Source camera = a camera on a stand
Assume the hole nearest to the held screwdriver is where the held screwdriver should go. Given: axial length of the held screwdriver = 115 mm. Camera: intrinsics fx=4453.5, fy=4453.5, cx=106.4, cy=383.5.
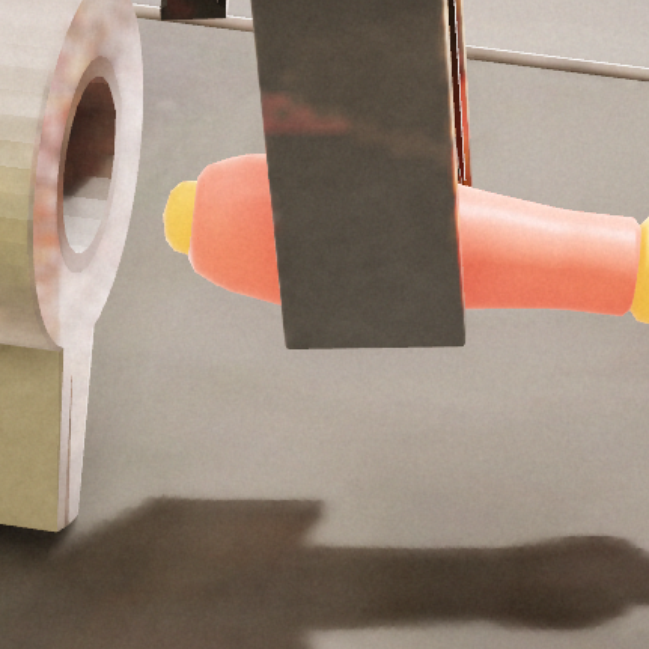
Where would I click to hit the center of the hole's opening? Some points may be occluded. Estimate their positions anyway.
(90, 163)
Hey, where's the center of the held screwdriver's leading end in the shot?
(163, 214)
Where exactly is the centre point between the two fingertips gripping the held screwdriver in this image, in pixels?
(380, 264)
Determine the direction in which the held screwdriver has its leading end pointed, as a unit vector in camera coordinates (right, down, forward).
[-0.99, -0.11, 0.03]
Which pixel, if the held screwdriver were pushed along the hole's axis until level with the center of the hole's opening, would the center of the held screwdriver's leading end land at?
(79, 203)
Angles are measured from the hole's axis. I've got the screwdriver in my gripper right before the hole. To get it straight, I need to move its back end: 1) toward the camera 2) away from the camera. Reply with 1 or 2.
1
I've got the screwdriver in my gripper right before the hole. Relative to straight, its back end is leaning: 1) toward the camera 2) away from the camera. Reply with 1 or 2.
2
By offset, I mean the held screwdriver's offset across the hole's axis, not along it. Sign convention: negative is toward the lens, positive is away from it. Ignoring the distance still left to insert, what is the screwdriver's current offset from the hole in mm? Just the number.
-3
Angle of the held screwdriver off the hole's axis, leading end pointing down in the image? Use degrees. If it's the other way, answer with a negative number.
1
